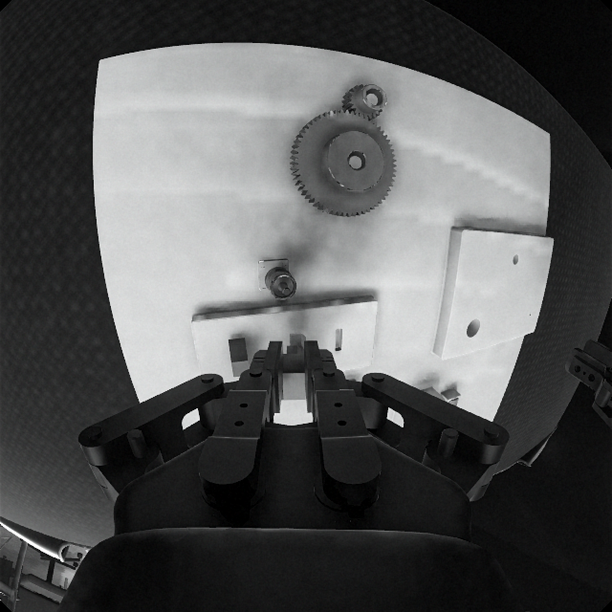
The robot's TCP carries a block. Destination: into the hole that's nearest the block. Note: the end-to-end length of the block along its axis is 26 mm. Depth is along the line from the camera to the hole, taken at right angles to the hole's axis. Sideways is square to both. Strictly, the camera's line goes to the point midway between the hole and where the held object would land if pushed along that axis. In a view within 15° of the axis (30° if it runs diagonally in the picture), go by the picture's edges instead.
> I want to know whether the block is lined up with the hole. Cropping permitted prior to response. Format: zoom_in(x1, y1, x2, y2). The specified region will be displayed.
zoom_in(250, 300, 350, 400)
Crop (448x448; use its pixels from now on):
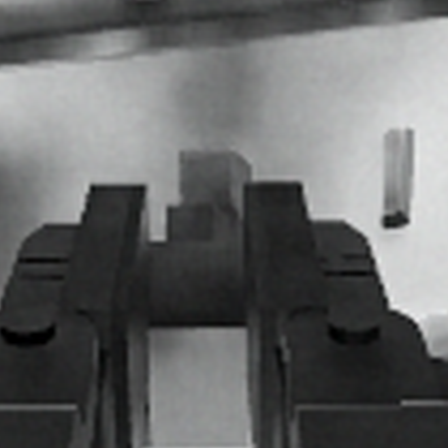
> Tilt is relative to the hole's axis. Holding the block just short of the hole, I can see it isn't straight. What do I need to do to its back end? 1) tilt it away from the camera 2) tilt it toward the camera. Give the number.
2
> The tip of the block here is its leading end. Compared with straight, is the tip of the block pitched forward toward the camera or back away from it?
The tip is pitched forward toward the camera.
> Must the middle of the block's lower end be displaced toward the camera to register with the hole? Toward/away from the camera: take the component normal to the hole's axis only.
Yes
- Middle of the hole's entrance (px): x=217, y=207
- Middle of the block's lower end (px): x=199, y=252
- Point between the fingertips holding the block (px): x=196, y=283
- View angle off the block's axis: 40.1°
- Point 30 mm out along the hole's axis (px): x=280, y=325
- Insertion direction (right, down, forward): [-0.27, -0.35, 0.90]
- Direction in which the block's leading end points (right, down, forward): [-0.03, -0.50, 0.86]
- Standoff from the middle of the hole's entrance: 6.2 mm
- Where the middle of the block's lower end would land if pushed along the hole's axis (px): x=188, y=230
